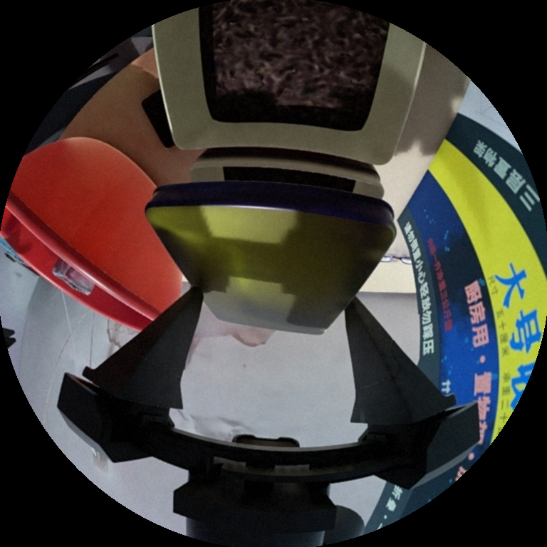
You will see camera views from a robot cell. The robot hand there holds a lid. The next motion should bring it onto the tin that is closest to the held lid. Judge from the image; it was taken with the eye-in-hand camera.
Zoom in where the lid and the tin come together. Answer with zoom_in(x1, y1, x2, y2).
zoom_in(80, 30, 420, 370)
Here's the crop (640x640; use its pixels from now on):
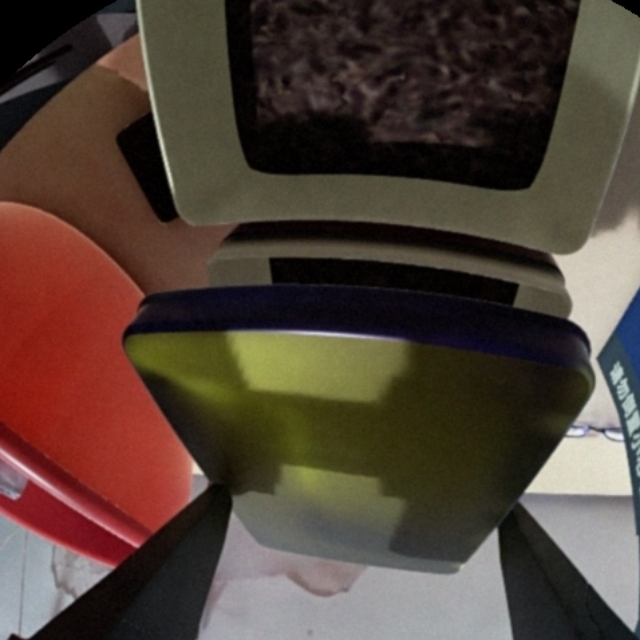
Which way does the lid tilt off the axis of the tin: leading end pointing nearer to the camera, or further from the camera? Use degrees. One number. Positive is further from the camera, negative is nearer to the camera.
2
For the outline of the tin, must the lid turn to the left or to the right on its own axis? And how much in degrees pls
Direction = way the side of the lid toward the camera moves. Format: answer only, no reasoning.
right, 2°
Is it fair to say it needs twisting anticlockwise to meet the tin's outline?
No
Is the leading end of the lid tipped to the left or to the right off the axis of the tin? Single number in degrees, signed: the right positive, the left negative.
1
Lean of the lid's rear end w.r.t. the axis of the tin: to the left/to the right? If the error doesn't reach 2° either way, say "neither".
neither
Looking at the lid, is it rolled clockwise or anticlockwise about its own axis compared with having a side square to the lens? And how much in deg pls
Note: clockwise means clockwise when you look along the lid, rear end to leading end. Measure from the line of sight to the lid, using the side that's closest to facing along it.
anticlockwise, 8°
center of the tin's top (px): [376, 423]
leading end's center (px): [353, 473]
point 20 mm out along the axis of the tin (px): [368, 475]
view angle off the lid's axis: 60°
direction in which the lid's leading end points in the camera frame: [0.16, -0.83, 0.53]
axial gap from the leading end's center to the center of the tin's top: 20.6 mm
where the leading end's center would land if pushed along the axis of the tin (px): [363, 419]
